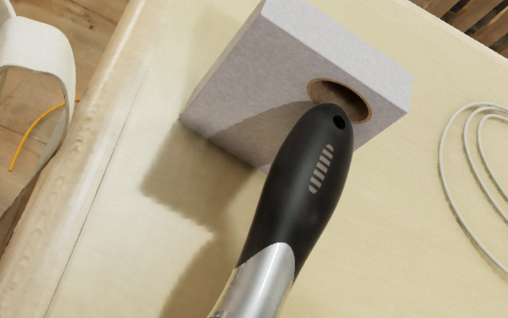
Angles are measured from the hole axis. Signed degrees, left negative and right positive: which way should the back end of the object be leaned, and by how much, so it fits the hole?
+6°
